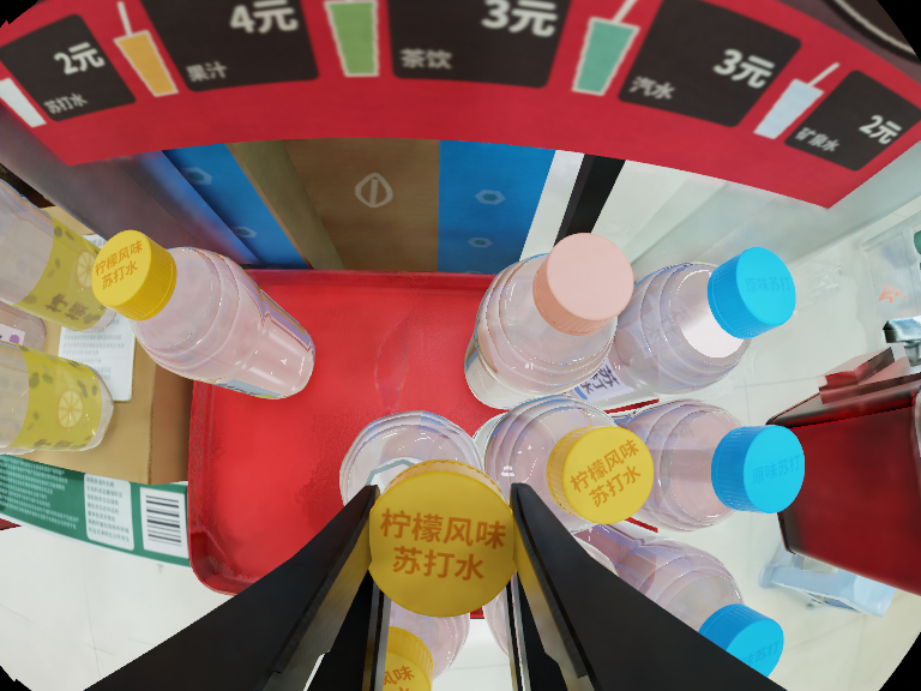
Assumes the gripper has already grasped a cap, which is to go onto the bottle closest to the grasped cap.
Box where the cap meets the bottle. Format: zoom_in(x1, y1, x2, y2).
zoom_in(280, 370, 580, 670)
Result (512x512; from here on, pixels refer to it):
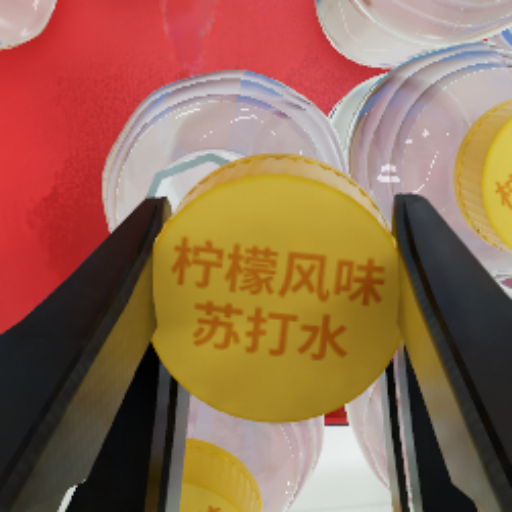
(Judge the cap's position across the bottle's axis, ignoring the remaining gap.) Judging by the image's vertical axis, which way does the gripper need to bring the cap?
Up
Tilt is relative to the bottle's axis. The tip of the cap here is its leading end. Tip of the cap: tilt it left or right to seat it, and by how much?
Left by 2°
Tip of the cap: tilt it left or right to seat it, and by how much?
Left by 2°
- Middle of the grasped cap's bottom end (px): (277, 267)
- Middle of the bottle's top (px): (210, 228)
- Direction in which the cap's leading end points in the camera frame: [-0.02, 0.16, 0.99]
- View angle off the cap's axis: 13°
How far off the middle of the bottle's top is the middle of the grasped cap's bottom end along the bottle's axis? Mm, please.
Can't tell exactly from nearly end-on: roughly 19 to 33 mm. A look from the side would help.
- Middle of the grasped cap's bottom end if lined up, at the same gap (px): (195, 256)
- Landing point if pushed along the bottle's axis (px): (275, 237)
